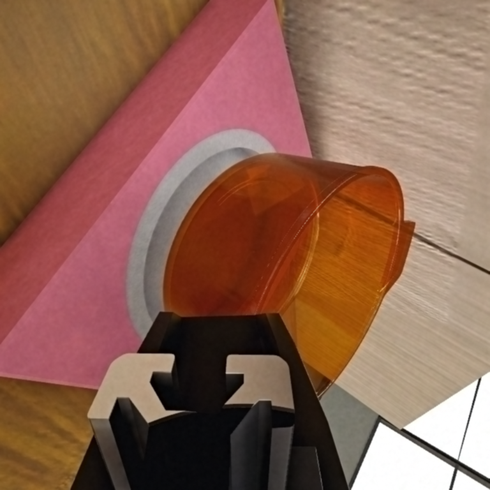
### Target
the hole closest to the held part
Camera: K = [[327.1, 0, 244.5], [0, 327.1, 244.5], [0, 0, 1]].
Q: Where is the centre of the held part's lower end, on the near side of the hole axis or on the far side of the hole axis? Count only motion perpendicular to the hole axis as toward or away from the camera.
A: Near side
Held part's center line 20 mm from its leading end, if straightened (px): (296,279)

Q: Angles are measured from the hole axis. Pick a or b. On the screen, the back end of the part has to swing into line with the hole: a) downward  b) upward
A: b

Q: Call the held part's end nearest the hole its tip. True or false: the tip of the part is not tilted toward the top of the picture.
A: False
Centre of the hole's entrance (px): (225,249)
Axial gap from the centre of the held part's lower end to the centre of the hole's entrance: 17 mm
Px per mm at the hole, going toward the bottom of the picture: 2.3

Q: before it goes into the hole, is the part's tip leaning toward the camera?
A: no

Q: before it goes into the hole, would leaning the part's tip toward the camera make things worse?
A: no
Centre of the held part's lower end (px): (250,259)
